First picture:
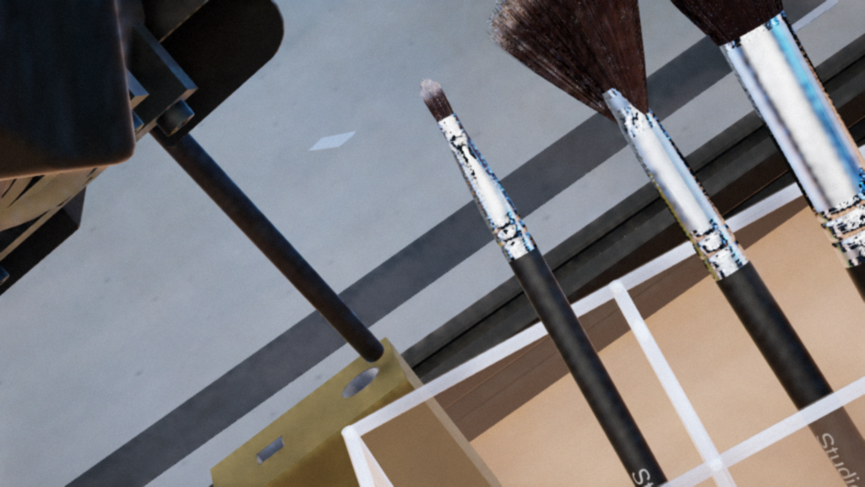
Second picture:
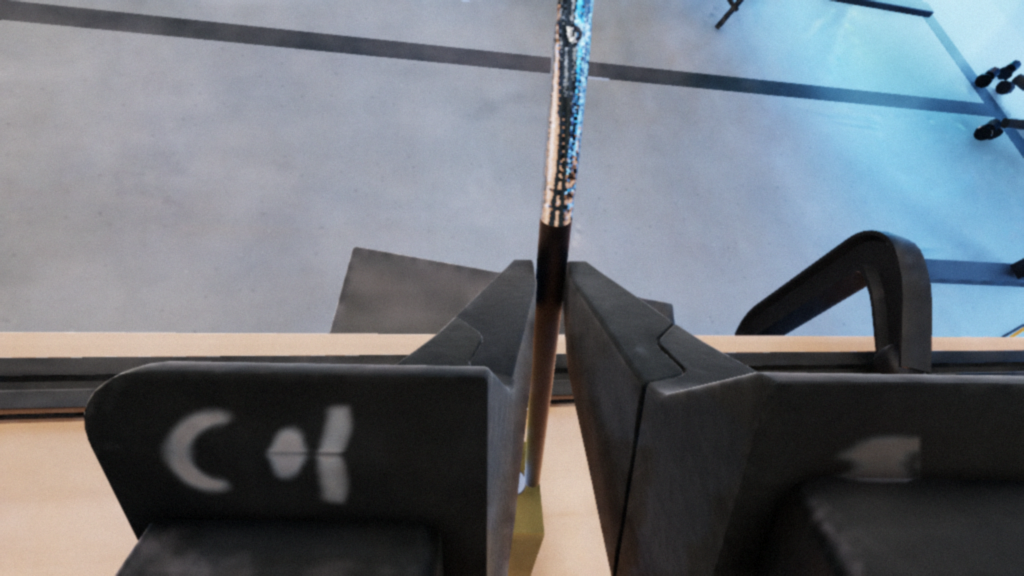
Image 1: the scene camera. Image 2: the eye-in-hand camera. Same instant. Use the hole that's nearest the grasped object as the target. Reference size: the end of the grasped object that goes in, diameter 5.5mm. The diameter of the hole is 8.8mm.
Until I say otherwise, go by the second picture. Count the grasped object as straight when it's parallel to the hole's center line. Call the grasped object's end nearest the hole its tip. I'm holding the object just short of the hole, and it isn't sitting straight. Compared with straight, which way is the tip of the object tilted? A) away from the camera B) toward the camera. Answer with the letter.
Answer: A
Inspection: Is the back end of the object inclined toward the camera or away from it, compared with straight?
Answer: The back end is inclined 2° toward the camera.
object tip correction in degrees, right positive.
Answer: -4
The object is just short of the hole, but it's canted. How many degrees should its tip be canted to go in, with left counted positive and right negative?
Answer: +4°
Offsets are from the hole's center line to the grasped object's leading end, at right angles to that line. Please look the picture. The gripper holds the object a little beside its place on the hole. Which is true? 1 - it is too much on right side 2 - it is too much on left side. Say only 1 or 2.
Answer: 1
